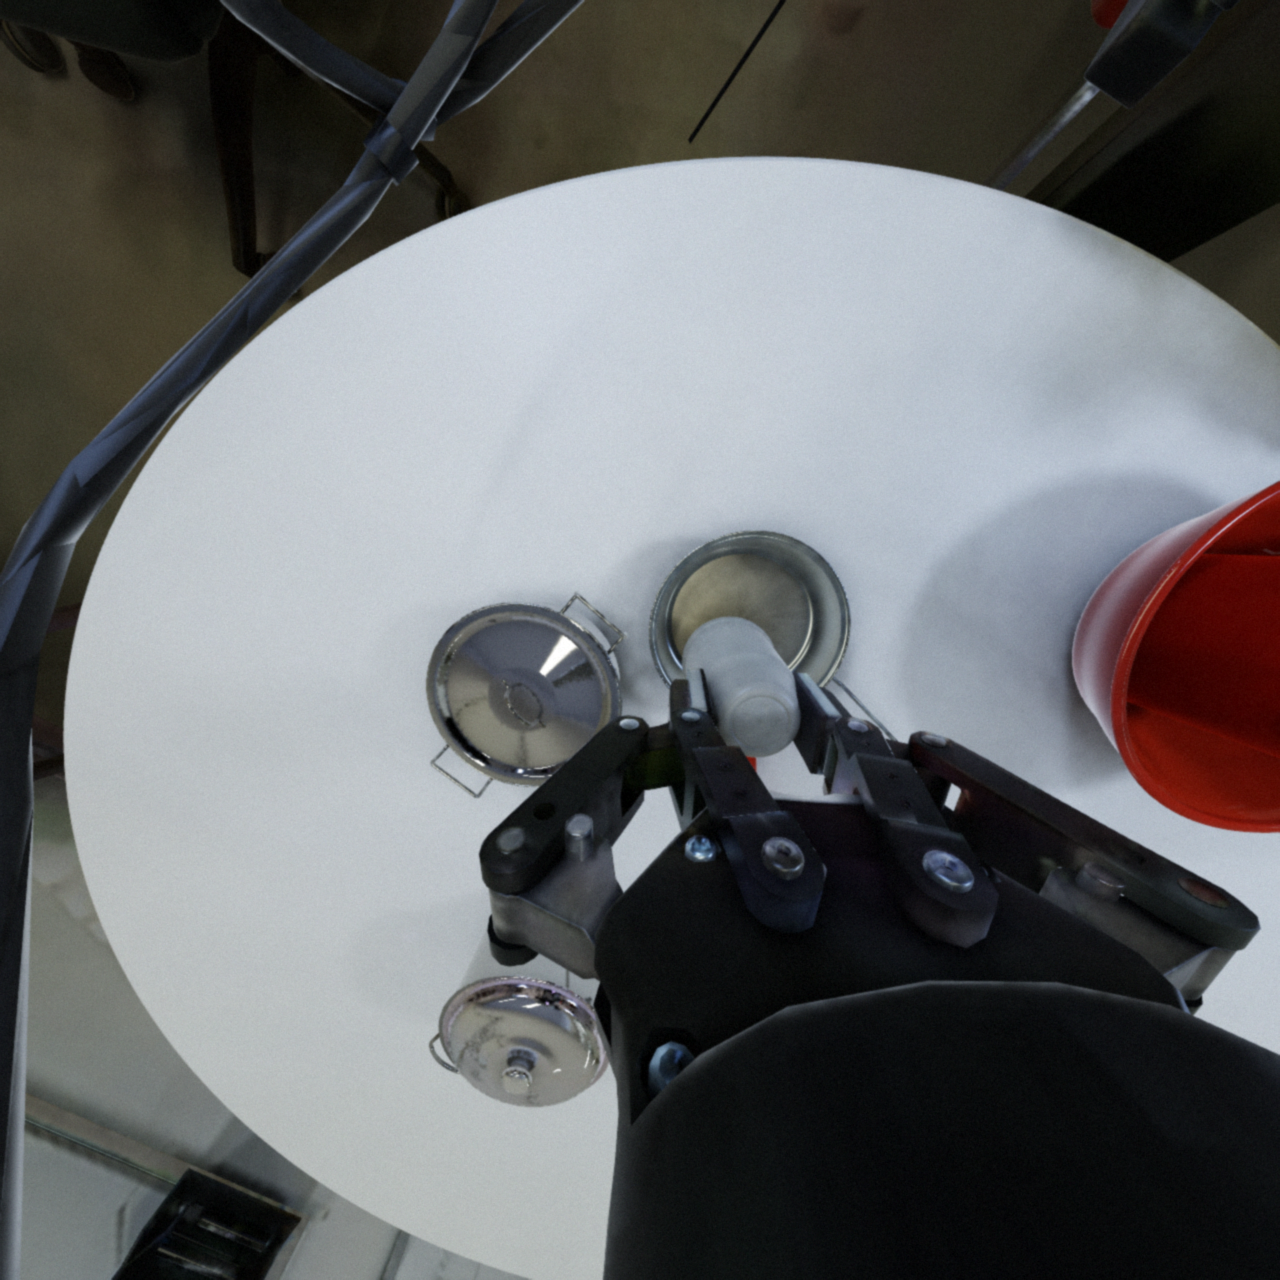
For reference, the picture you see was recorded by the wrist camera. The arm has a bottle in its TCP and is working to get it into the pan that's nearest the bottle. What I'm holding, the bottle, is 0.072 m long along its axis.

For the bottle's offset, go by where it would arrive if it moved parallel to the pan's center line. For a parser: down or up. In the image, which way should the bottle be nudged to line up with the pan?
up

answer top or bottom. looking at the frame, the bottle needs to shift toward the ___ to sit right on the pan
top
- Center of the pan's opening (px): (748, 633)
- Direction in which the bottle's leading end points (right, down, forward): [0.06, -0.24, 0.97]
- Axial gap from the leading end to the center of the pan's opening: 2.4 mm
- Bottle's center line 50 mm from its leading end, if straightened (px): (747, 700)
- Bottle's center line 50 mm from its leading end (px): (747, 698)
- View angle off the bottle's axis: 18.9°
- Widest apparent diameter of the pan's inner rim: 194 px
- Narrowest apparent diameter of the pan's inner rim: 181 px
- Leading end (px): (727, 660)
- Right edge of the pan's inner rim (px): (845, 634)
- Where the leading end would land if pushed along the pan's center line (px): (726, 659)
